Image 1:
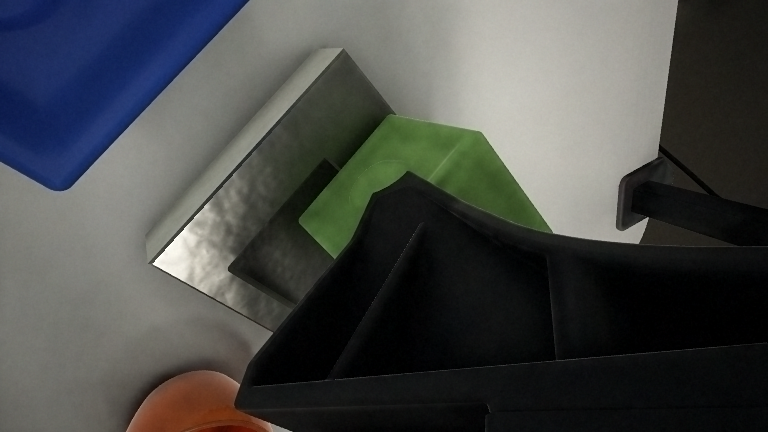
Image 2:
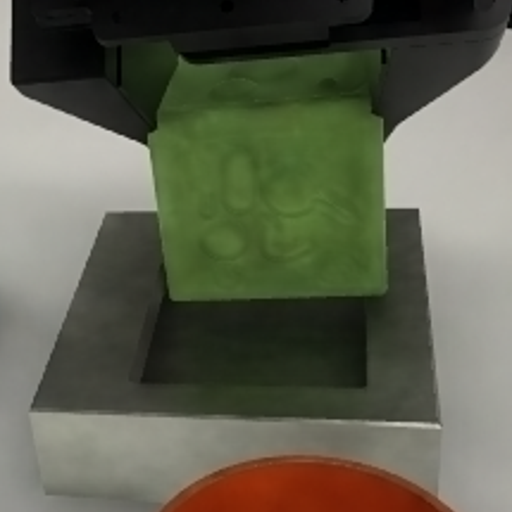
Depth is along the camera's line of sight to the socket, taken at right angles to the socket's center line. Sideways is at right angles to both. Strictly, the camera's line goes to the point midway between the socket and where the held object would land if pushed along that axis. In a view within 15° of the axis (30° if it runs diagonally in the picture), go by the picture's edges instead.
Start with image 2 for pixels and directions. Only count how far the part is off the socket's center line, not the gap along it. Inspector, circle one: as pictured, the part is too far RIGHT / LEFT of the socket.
Right
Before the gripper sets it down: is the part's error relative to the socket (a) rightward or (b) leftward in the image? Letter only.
a
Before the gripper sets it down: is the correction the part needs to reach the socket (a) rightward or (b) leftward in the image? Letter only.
b
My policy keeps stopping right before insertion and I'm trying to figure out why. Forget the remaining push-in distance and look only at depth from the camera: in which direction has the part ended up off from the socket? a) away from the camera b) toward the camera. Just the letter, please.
a
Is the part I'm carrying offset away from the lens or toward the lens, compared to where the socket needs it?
It's offset away from the lens.
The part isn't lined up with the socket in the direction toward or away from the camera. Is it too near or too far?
Too far
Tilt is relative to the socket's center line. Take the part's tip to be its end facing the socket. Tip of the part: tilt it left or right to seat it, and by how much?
Left by 1.9°
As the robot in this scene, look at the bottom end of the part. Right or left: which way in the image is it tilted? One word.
right
